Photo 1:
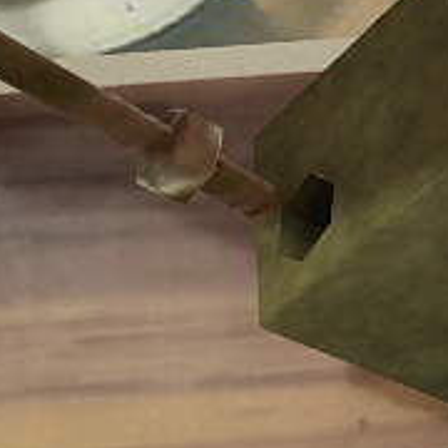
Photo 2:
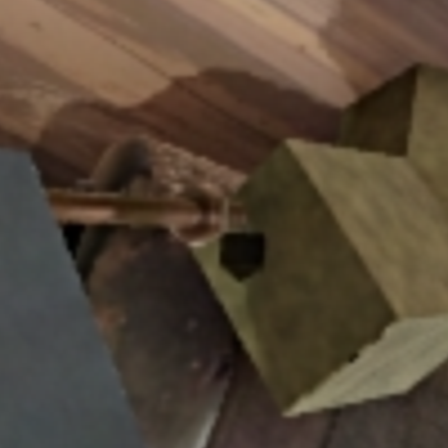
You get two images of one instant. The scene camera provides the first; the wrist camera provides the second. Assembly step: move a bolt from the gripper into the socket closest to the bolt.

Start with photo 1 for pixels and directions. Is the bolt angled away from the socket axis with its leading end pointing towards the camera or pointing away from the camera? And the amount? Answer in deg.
0°
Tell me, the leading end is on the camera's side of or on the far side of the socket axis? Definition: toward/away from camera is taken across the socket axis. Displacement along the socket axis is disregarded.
Far side
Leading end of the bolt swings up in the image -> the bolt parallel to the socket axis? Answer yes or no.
Yes
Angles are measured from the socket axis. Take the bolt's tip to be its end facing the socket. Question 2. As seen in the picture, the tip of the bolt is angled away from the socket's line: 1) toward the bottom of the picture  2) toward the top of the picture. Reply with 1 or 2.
1
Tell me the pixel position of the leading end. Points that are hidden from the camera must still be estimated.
(265,204)
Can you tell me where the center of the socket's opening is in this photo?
(305,216)
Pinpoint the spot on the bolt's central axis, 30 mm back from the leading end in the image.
(44,80)
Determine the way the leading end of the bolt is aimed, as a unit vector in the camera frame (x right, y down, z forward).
[0.73, 0.38, 0.57]
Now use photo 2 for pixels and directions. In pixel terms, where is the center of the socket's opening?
(242,250)
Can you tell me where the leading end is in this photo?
(237,216)
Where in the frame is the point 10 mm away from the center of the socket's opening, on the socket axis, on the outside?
(207,249)
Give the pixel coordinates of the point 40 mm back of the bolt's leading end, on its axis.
(93,207)
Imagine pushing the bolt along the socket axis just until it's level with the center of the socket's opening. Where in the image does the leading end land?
(244,216)
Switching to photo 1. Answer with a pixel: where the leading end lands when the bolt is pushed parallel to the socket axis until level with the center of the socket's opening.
(280,211)
